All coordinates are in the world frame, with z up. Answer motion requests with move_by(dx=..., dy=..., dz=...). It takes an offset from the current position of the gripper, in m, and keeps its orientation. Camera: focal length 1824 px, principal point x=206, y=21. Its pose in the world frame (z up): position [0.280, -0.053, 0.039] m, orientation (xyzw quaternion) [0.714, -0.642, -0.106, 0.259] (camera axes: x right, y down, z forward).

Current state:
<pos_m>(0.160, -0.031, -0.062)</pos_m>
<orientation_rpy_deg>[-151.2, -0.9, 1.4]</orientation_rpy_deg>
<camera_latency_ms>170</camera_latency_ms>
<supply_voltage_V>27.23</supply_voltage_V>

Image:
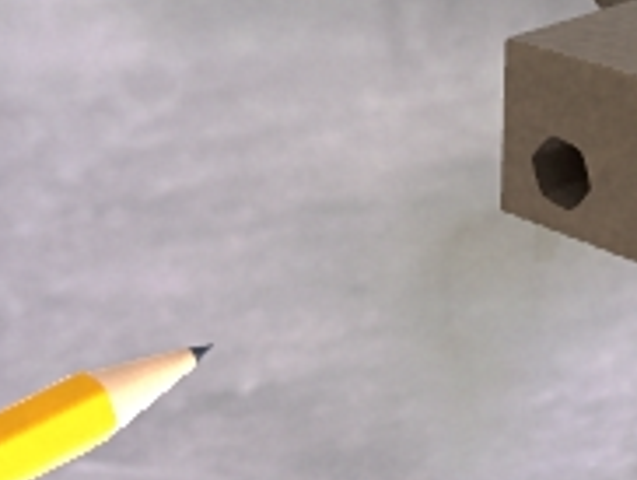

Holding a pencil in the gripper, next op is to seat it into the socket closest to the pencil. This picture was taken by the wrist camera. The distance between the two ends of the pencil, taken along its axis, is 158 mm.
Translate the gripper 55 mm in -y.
move_by(dx=0.000, dy=-0.055, dz=0.000)
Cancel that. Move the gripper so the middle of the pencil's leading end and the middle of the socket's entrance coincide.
move_by(dx=0.006, dy=-0.046, dz=-0.024)
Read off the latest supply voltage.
27.23 V
